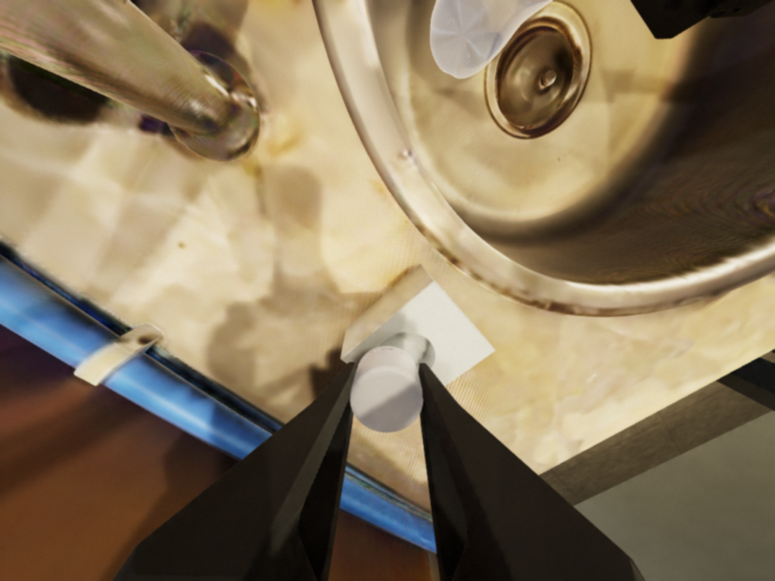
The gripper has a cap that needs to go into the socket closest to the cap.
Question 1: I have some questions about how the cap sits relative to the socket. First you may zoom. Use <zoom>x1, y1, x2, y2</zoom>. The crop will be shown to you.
<zoom>310, 280, 470, 440</zoom>
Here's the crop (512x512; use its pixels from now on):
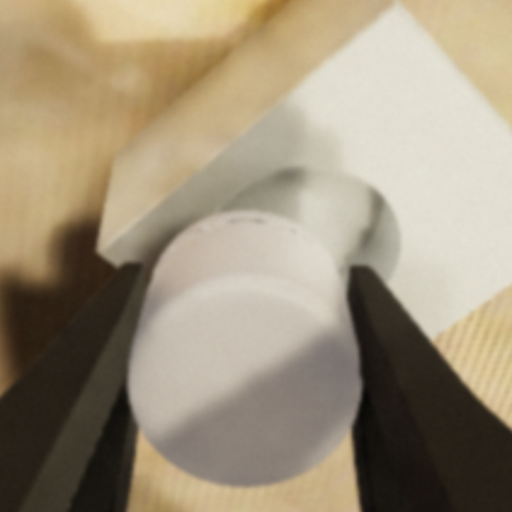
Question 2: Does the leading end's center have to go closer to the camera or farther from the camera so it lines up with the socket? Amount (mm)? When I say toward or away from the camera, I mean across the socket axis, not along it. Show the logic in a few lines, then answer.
Leading end at (246, 300), socket at (301, 252)
Gap along the axis ≈ 11.9 mm
Pushed straight in, it lands at (241, 251)
Its miss has a component of 9.6 px closer to the camera
Scale that way ≈ 4.65 px/mm
Offset = 9.6 / 4.65 = 2.1 mm
Answer: Farther, 2.1 mm
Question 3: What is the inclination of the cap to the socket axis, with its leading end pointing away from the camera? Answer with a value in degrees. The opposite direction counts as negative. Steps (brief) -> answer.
Leading end at (246, 300)
20 mm back along its center line: (244, 381)
If it were straight, that would be at (255, 407)
The difference has a component of 23.7 px closer to the camera
At about 5.62 px/mm, that's 23.7 / 5.62 = 4.2 mm
Its back end leans asin(4.2 / 20) = 12° that way, so its leading end points farther from the camera
Answer: 12
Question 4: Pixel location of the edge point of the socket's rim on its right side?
(400, 237)
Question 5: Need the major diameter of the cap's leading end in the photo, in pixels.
193 px
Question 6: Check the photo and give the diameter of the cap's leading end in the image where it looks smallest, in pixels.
176 px
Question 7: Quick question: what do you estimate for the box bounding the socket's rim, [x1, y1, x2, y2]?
[200, 166, 400, 331]
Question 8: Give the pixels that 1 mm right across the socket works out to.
5.7
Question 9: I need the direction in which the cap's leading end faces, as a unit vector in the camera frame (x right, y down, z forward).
[0.01, -0.17, 0.99]
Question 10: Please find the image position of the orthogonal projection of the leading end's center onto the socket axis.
(311, 300)
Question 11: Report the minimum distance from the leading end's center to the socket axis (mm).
10.4 mm
